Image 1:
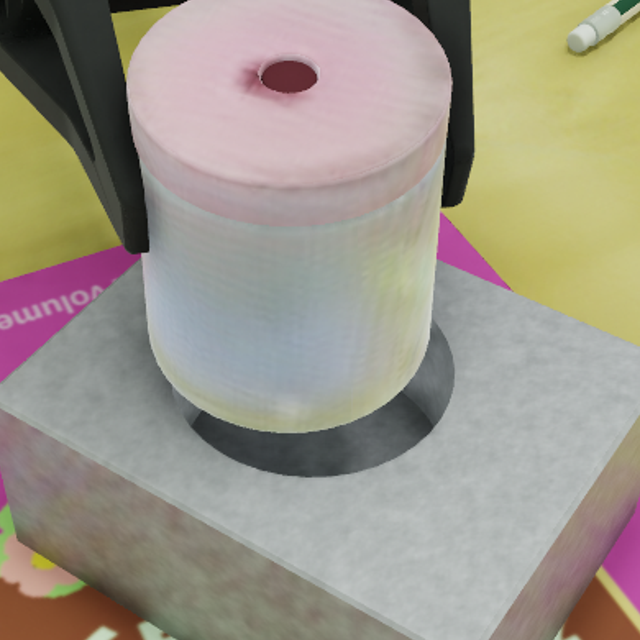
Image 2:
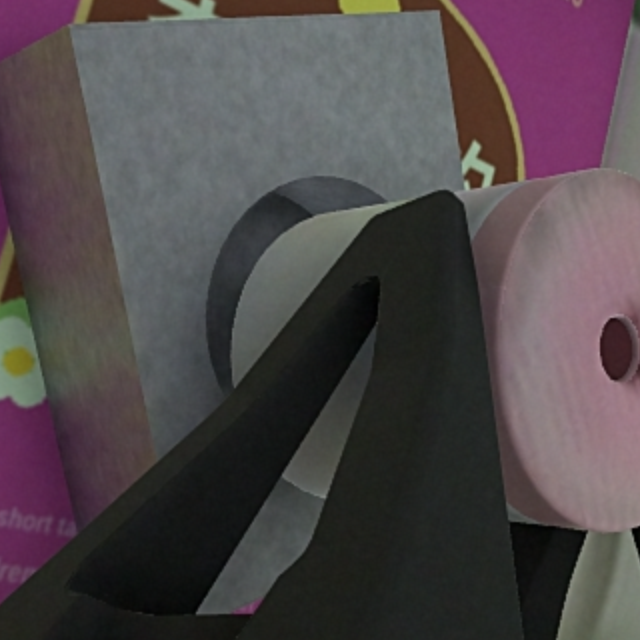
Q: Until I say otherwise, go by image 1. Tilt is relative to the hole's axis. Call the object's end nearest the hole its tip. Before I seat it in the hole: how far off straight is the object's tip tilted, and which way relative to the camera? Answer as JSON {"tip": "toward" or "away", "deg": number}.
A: {"tip": "away", "deg": 4}
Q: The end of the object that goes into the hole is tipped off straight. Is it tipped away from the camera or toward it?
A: away
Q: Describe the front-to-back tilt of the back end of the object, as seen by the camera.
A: Leaning toward the camera
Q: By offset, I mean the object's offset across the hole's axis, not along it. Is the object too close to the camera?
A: No.
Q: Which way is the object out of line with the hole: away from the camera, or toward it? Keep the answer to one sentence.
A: It is out of line away from the camera.
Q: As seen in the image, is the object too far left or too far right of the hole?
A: Too far left
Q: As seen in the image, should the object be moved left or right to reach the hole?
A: Right
